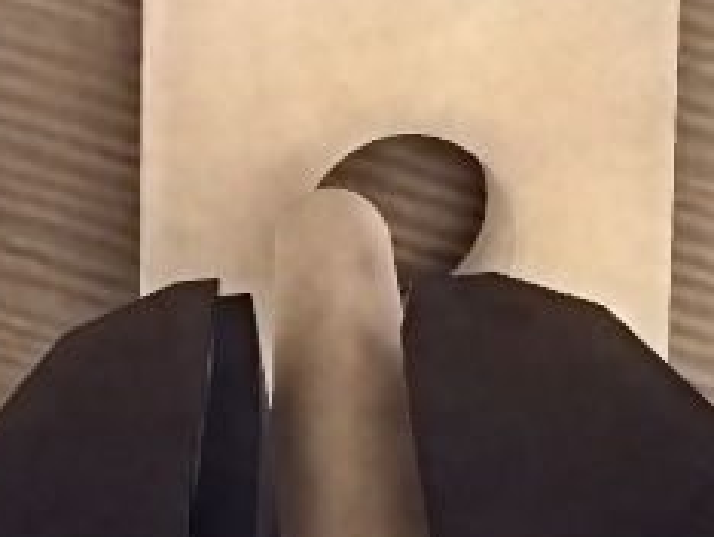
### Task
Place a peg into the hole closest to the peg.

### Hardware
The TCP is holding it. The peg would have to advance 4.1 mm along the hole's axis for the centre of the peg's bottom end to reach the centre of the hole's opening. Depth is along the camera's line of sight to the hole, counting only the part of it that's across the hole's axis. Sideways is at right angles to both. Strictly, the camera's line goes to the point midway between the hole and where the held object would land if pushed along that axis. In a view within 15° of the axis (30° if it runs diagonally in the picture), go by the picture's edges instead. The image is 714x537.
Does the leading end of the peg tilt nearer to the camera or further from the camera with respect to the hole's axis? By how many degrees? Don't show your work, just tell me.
0°
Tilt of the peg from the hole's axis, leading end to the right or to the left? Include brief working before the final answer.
Leading end at [331, 238]
30 mm back along its center line: [347, 458]
If it were straight, that would be at [407, 431]
The difference has a component of 65.7 px to the left
At about 17.15 px/mm, that's 65.7 / 17.15 = 3.8 mm
Its rear end leans asin(3.8 / 30) = 7° that way, so its leading end points to the right
Final answer: right
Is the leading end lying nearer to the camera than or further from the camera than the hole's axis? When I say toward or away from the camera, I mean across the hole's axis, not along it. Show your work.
Leading end at [331, 238], hole at [409, 242]
Gap along the axis ≈ 4.1 mm
Pushed straight in, it lands at [324, 219]
Its miss has a component of 56.7 px nearer to the camera
Scale that way ≈ 11.98 px/mm
Offset = 56.7 / 11.98 = 4.7 mm
Final answer: nearer
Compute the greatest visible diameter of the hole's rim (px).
218 px
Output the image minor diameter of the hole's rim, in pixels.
209 px
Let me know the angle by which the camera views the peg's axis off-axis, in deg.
24°
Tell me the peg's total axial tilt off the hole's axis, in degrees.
7°
